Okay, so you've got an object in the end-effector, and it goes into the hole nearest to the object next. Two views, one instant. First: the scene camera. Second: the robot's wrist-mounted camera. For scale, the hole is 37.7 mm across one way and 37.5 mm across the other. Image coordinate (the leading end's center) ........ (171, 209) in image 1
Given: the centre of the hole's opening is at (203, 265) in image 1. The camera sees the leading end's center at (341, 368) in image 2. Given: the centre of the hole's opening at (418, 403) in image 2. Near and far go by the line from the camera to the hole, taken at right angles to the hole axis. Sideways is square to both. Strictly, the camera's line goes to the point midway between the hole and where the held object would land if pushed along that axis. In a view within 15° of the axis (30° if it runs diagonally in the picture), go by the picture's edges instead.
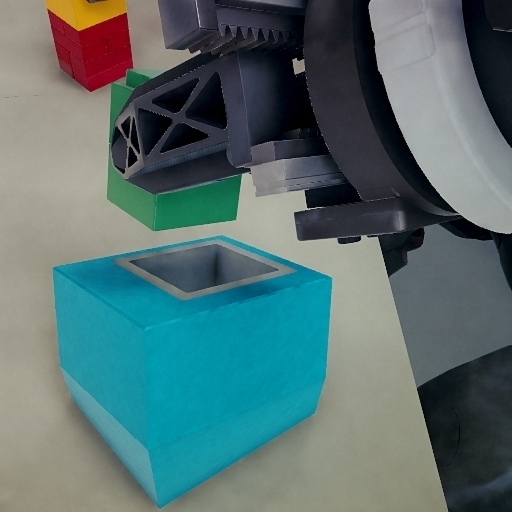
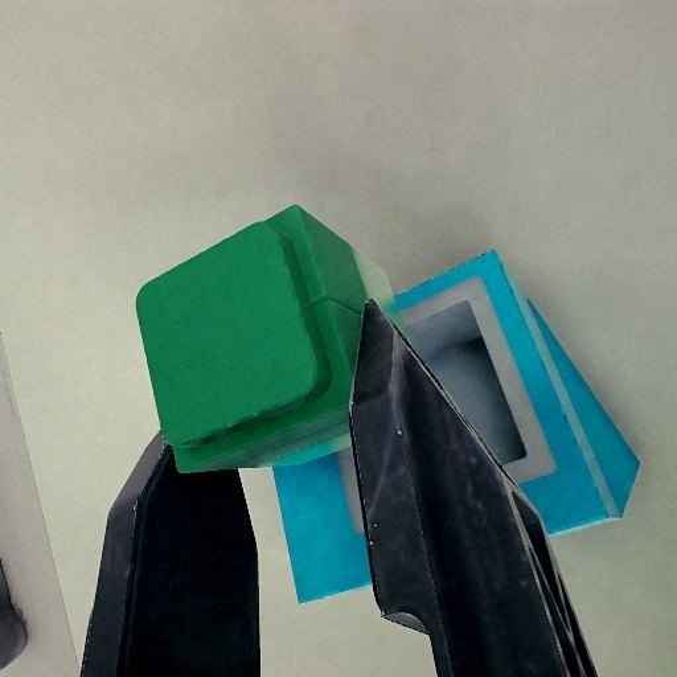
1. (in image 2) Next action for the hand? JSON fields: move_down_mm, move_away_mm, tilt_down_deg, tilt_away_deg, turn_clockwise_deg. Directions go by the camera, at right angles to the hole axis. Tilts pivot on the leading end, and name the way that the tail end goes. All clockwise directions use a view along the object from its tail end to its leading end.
{"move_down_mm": -0.2, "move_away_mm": -10.8, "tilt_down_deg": -4, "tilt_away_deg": 7, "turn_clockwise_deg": 0}
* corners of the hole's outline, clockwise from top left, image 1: (127, 261), (216, 243), (280, 269), (187, 293)
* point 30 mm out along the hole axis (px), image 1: (203, 178)
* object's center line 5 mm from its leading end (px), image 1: (172, 195)
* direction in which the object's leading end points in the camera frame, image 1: [-0.13, 0.91, 0.38]
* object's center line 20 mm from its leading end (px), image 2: (295, 355)
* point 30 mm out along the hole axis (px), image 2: (359, 375)
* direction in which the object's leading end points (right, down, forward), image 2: [0.41, 0.16, 0.90]
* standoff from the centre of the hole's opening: 19.1 mm
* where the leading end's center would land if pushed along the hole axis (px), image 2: (379, 386)
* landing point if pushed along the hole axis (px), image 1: (171, 263)
